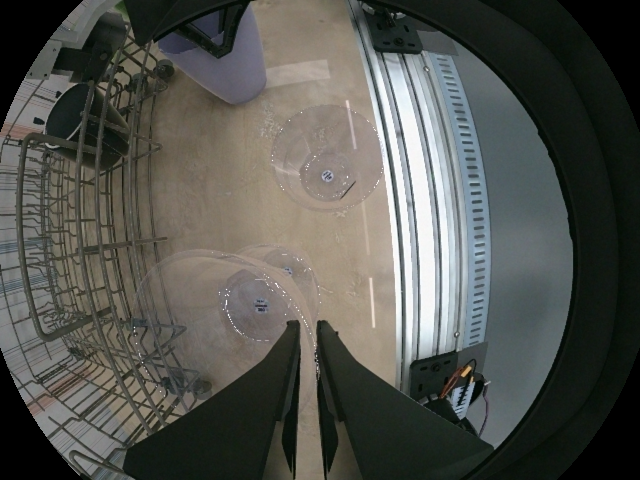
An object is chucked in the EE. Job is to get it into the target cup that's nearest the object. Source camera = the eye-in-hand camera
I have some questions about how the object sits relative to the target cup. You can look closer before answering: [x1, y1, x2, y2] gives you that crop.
[160, 190, 380, 410]
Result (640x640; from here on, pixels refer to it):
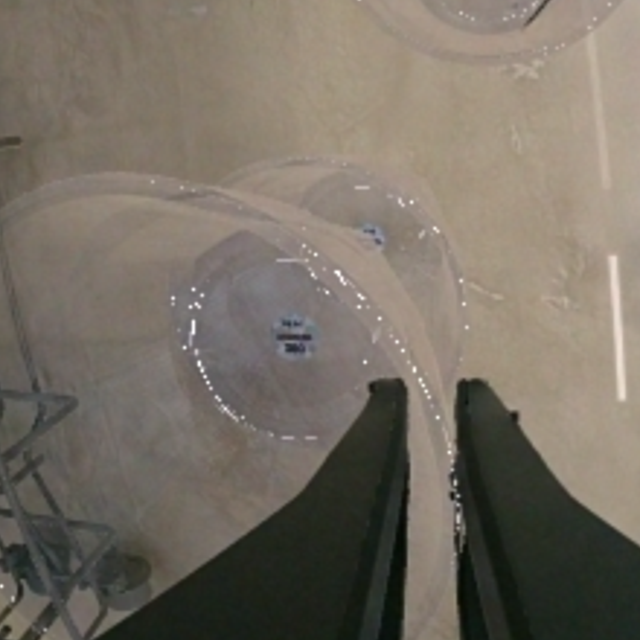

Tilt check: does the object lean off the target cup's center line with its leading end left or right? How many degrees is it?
left, 2.9°

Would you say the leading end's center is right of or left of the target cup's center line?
left

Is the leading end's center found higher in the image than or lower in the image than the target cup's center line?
lower

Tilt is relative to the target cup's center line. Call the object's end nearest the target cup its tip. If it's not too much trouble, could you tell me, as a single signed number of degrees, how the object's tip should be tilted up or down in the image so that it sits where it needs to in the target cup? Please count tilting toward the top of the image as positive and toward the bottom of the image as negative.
+6.9°

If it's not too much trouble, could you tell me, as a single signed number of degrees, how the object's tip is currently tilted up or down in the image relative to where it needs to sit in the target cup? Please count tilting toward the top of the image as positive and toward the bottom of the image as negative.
-6.9°
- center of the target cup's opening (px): (308, 314)
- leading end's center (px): (296, 333)
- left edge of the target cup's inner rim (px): (173, 305)
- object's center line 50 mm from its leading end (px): (234, 398)
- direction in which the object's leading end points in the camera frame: [-0.01, 0.03, 1.00]
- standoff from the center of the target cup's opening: 6.2 mm
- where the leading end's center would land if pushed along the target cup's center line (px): (303, 325)
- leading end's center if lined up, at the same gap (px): (302, 323)
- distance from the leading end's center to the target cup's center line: 3.4 mm
